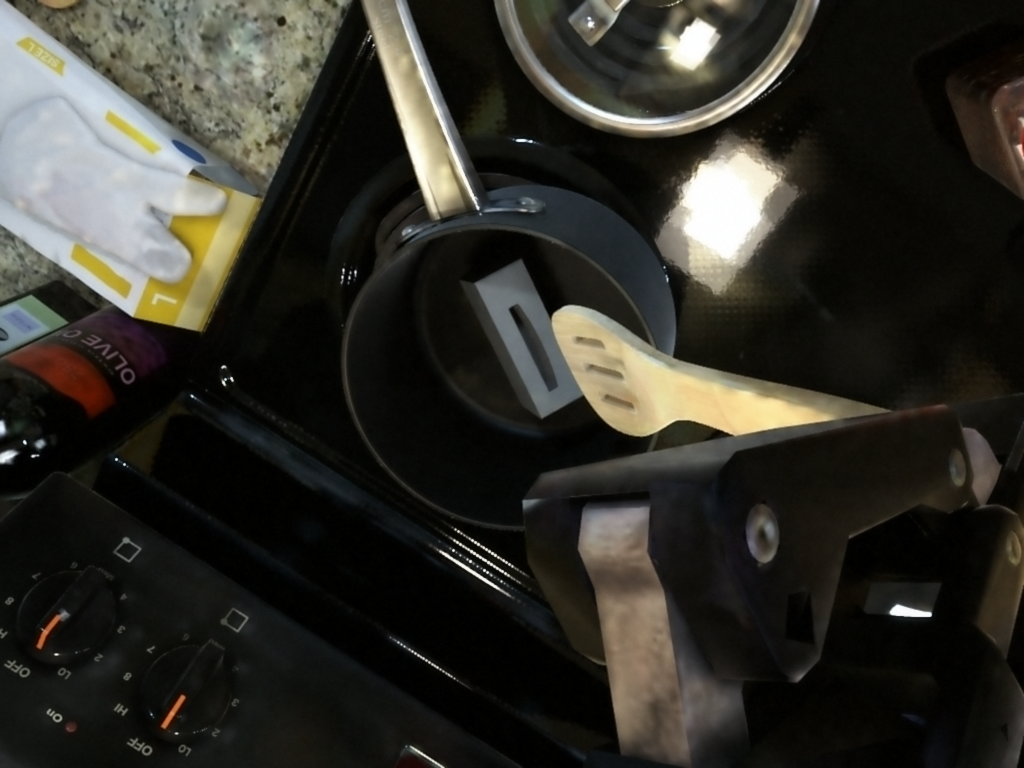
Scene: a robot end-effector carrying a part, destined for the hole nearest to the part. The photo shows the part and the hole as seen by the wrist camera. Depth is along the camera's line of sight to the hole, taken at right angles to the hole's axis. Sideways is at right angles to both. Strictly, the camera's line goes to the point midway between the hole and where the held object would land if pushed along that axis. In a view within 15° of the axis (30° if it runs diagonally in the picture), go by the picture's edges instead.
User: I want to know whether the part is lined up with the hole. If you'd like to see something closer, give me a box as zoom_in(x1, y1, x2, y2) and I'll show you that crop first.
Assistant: zoom_in(360, 90, 760, 490)
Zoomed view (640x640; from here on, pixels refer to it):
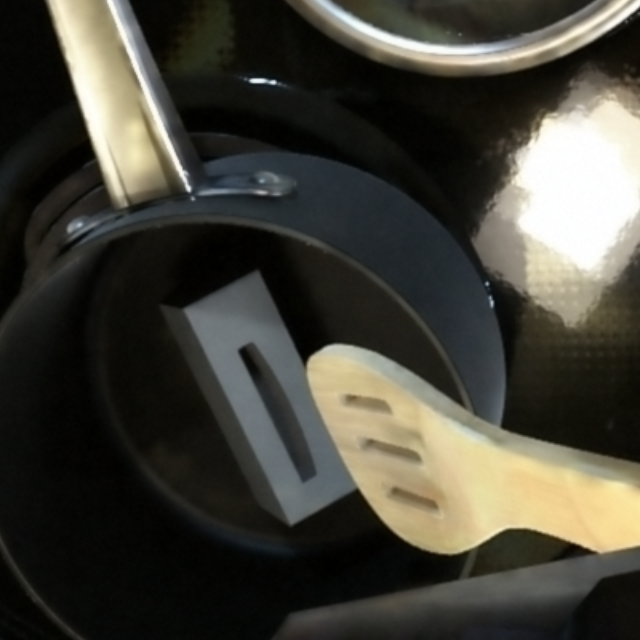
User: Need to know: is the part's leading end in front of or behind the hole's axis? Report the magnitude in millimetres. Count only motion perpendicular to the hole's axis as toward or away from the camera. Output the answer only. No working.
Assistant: 14.6 mm in front
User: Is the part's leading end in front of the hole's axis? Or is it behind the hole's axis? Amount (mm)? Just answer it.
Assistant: 14.6 mm in front
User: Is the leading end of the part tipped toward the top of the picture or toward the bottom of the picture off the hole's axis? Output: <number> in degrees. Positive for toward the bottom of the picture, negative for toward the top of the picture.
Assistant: 1
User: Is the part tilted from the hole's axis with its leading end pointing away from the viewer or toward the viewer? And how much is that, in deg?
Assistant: 1° away
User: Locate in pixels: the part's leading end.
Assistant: [337, 430]
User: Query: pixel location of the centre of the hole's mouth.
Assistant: [281, 411]
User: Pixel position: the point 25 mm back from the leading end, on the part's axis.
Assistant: [366, 439]
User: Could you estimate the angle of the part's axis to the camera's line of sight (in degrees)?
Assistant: 19
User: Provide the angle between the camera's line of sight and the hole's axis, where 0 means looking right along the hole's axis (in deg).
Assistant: 18
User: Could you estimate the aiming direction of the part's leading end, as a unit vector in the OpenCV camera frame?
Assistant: [-0.25, -0.13, 0.96]
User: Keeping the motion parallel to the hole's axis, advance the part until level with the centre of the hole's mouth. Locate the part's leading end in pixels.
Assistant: [245, 393]
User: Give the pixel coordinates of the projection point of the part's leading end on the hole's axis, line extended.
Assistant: [379, 452]
